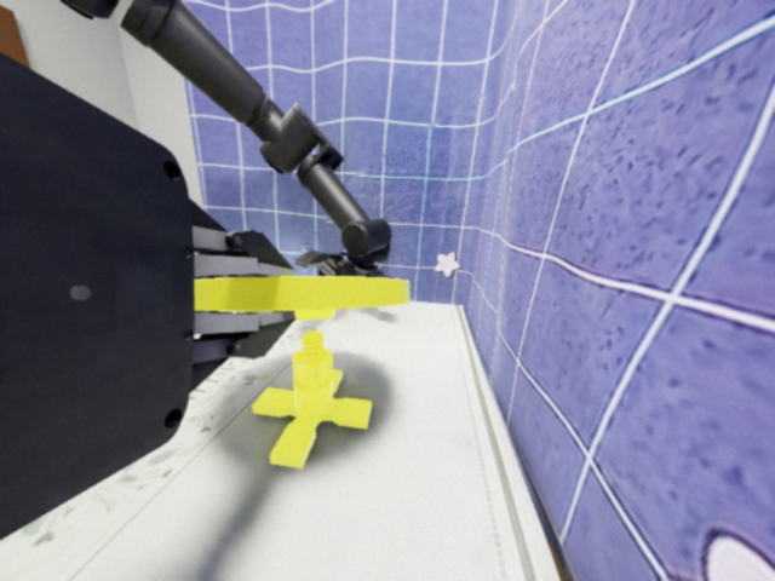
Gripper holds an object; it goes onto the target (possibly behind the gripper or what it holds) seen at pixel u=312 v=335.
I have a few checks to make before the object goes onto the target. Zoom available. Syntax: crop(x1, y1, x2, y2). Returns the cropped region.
crop(250, 240, 380, 370)
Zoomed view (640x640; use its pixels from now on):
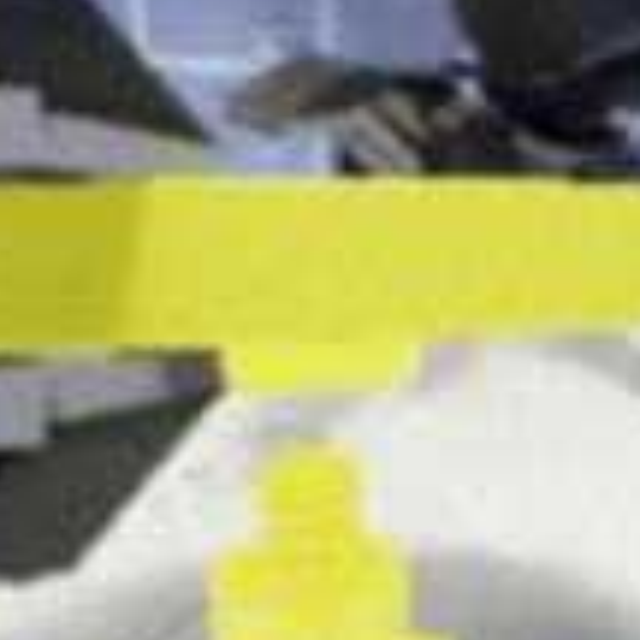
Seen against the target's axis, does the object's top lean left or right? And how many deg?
0 degrees
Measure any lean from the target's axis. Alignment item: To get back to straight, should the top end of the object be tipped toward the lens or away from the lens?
The top end should be tipped 19° toward the lens.
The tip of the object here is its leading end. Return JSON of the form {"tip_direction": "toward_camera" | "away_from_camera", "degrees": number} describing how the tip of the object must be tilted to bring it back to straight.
{"tip_direction": "away_from_camera", "degrees": 19}
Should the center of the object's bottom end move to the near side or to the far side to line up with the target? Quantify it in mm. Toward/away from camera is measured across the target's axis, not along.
Can't tell exactly from this view: probably between 4 mm to the near side and 7 mm to the far side. I'd look again from closer, or from another side.
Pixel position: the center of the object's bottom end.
(315, 381)
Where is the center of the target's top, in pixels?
(309, 469)
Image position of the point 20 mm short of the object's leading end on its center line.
(314, 284)
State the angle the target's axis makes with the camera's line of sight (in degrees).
62
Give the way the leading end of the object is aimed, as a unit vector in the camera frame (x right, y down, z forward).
[0.02, 1.00, -0.02]
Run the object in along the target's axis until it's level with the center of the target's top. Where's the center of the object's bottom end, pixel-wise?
(317, 468)
